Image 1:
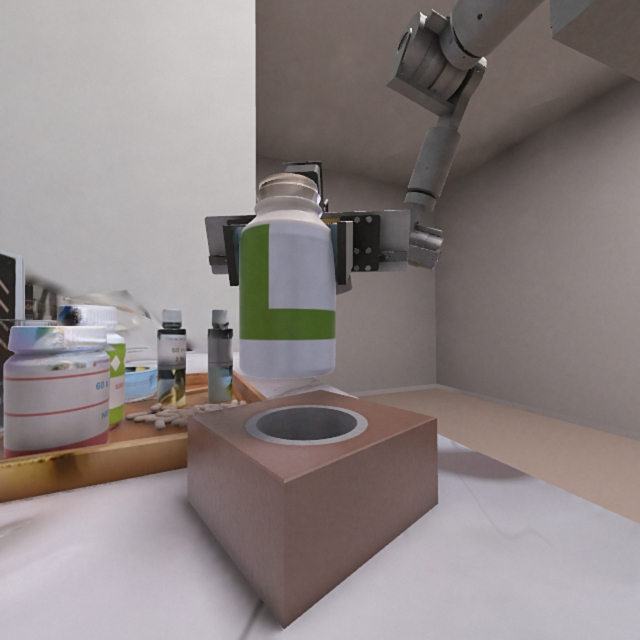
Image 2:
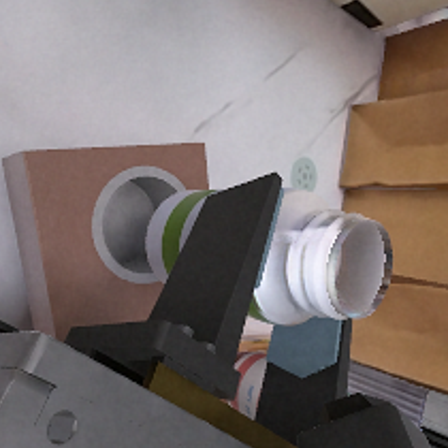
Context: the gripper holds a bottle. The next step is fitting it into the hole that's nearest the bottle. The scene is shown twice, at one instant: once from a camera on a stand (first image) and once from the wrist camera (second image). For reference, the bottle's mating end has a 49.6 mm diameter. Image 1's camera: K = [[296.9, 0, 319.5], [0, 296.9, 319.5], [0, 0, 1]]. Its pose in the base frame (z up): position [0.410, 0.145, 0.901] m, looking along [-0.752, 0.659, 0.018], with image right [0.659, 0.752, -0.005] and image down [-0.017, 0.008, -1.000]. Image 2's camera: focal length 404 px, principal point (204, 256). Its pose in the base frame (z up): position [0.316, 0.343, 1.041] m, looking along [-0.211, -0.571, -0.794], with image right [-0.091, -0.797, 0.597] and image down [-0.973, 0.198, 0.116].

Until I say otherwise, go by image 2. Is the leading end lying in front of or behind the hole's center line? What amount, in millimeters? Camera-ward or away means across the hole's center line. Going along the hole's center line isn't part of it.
8 mm behind
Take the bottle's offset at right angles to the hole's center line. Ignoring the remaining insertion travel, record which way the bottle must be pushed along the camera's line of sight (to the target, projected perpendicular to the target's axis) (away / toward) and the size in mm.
Toward, 8 mm
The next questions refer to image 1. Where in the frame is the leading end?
(288, 371)
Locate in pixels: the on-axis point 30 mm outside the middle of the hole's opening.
(306, 362)
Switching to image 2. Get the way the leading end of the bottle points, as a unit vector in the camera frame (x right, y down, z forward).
[-0.59, -0.12, 0.80]
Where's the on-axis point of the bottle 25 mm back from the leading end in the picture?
(218, 245)
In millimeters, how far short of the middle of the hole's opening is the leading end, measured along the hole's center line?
25 mm
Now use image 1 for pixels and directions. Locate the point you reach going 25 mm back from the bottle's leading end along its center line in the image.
(288, 323)
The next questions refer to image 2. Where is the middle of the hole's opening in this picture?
(148, 225)
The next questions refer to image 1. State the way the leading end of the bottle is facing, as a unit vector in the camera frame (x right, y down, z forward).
[0.00, 1.00, -0.03]
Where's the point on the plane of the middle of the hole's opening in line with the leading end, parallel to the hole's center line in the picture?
(288, 420)
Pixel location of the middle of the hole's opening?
(307, 421)
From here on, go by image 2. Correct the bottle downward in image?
No
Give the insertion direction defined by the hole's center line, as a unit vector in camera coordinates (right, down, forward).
[-0.60, -0.12, 0.79]
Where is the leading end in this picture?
(187, 240)
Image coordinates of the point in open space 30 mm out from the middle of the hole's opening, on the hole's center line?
(179, 229)
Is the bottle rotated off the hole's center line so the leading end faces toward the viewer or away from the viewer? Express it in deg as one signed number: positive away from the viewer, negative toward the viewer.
1
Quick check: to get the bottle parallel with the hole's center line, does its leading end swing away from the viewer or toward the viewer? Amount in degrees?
1° toward
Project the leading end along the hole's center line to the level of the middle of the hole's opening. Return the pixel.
(161, 236)
